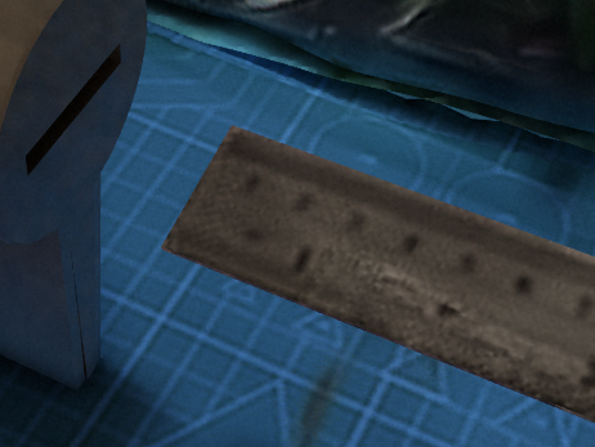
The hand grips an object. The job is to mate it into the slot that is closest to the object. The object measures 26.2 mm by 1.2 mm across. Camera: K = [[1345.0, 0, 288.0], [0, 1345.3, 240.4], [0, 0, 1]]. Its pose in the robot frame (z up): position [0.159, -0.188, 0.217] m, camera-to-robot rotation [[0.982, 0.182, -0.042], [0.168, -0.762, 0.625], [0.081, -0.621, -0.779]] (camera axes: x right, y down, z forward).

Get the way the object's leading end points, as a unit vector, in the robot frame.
[-0.95, 0.30, -0.09]
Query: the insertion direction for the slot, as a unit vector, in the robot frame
[-0.96, 0.27, 0.00]
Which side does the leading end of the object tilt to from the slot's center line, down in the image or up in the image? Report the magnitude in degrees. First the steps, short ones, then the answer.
Leading end at [197, 186]
50 mm back along its center line: [467, 289]
If it were straight, that would be at [467, 298]
The difference has a component of 9.0 px up in the image
At about 6.13 px/mm, that's 9.0 / 6.13 = 1.5 mm
Its tail end leans asin(1.5 / 50) = 2° that way, so its leading end points down in the image
Answer: 2 deg down
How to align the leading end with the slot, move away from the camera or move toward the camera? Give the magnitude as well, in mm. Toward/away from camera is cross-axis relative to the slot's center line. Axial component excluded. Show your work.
Leading end at [197, 186], slot at [75, 107]
Gap along the axis ≈ 20.2 mm
Pushed straight in, it lands at [95, 143]
Its miss has a component of 32.4 px away from the camera
Scale that way ≈ 2.21 px/mm
Offset = 32.4 / 2.21 = 14.7 mm
Answer: 14.7 mm toward
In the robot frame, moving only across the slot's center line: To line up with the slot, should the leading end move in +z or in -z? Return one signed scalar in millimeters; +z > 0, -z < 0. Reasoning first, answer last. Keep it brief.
Move down in the image ≈ -4.4 mm, along [-0.21, -0.76, -0.62]
Move away from the camera ≈ -14.7 mm, along [0.17, 0.60, -0.78]
z: -4.4 × -0.62 + -14.7 × -0.78 = 14.2 mm
Answer: +14.2
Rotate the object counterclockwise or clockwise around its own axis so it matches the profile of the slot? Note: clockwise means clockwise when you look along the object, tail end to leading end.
clockwise
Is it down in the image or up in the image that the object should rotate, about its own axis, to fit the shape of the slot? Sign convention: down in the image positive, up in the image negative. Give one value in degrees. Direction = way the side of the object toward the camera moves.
-14
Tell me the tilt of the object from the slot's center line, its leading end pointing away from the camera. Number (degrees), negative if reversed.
+5
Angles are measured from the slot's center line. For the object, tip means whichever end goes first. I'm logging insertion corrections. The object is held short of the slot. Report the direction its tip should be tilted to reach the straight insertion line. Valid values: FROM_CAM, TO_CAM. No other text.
TO_CAM
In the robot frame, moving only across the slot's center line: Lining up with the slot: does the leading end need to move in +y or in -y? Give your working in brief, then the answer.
Move down in the image ≈ -4.4 mm, along [-0.21, -0.76, -0.62]
Move away from the camera ≈ -14.7 mm, along [0.17, 0.60, -0.78]
y: -4.4 × -0.76 + -14.7 × 0.6 = -5.5 mm
Answer: -y
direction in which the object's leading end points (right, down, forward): [-0.89, -0.34, 0.29]
